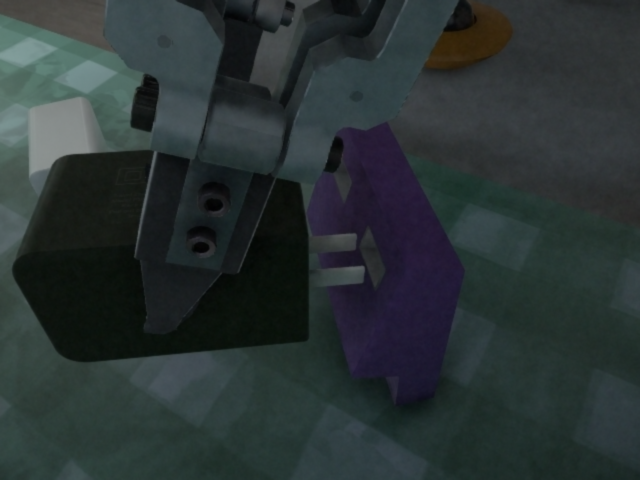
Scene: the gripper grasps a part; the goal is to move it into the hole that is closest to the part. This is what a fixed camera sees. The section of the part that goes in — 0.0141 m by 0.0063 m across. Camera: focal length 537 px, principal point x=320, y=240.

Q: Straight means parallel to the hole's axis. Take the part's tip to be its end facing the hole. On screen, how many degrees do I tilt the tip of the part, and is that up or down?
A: 6°, down
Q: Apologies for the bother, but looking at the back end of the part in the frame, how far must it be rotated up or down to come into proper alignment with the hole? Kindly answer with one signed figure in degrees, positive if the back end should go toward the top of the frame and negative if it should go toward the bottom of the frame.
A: +6°
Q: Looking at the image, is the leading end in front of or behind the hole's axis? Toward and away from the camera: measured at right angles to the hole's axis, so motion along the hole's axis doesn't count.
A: in front
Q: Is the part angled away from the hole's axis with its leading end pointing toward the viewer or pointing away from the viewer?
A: toward
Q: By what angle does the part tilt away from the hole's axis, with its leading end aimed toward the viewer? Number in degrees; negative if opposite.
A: 13
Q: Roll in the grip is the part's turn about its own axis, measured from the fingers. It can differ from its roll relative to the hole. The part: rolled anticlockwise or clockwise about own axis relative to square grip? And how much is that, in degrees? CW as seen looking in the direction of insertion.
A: anticlockwise, 1 degree
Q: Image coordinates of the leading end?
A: x=360, y=257
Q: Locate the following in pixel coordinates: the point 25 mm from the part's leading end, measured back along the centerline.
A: x=269, y=264
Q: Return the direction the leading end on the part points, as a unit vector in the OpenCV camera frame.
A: [0.99, -0.08, 0.09]
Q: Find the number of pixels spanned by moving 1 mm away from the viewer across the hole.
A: 1.4
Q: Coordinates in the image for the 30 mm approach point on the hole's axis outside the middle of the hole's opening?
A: x=268, y=254
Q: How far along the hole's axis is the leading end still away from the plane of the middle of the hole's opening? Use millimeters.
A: 4.3 mm
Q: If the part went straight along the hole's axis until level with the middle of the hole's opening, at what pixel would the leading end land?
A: x=374, y=258
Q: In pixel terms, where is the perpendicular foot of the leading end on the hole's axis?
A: x=357, y=257
